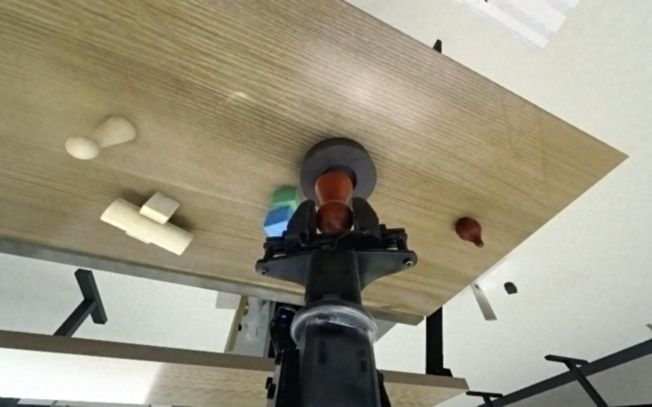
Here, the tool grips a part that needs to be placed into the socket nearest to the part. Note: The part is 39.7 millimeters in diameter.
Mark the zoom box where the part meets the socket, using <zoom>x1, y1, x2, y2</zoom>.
<zoom>260, 120, 390, 250</zoom>
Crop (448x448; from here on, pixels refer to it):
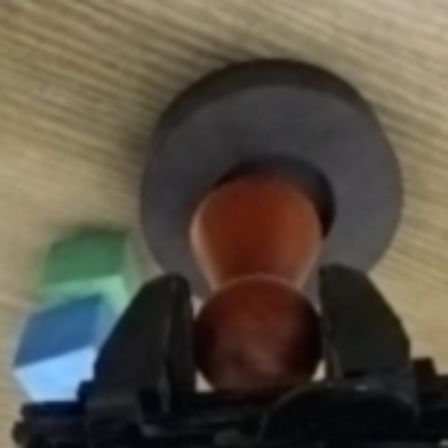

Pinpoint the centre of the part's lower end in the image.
(255, 235)

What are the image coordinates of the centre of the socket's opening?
(271, 212)

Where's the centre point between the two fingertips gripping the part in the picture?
(256, 308)

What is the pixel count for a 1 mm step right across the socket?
3.0

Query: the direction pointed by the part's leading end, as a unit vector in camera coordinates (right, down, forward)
[0.02, -0.51, 0.86]

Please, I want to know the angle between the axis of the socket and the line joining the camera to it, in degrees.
31°

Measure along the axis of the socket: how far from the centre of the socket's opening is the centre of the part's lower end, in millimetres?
20.5 mm

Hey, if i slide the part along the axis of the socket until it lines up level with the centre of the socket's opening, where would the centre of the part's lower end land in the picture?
(251, 202)

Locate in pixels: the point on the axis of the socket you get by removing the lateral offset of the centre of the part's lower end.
(277, 246)

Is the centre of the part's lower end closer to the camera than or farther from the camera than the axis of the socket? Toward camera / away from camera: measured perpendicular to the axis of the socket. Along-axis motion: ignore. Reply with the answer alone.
closer

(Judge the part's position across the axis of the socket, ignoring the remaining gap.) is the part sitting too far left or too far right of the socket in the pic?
too far left

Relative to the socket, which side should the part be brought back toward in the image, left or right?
Right

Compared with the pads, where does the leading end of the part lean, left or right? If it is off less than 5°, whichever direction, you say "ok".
ok

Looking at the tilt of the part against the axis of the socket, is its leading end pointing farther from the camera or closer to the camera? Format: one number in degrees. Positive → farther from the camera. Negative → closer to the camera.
6

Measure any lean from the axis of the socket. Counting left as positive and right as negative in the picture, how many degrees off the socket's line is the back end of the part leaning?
3°

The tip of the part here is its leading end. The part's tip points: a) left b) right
b
